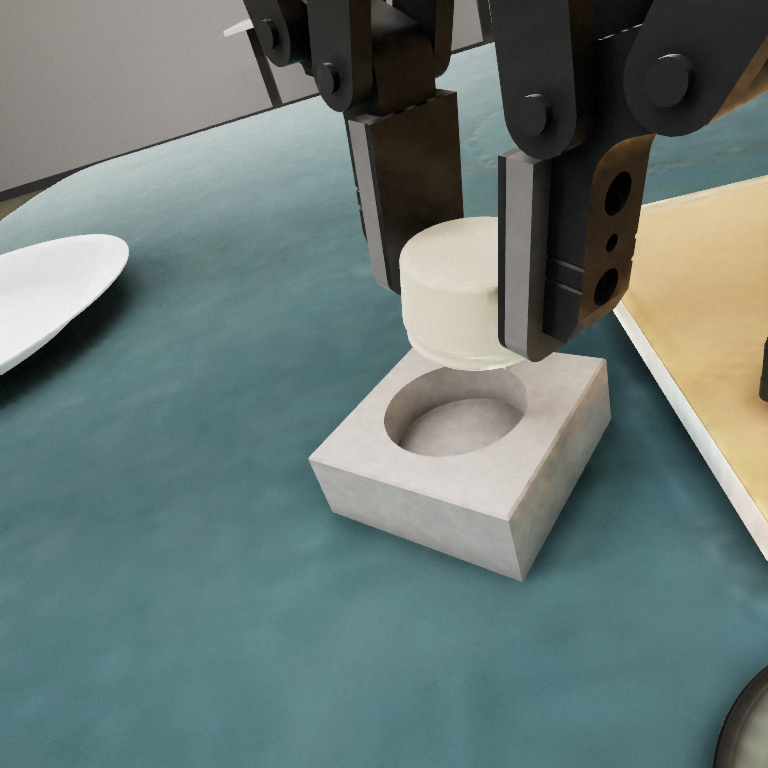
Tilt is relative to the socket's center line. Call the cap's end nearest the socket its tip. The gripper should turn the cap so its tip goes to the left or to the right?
So the tip goes to the right.

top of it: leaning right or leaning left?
right

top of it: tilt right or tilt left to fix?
left

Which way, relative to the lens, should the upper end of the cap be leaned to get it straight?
Away from the lens

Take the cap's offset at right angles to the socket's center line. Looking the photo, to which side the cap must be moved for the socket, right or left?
Left

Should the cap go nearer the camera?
Yes

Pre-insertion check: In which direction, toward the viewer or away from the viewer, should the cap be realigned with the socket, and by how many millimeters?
Toward the viewer, 2 mm
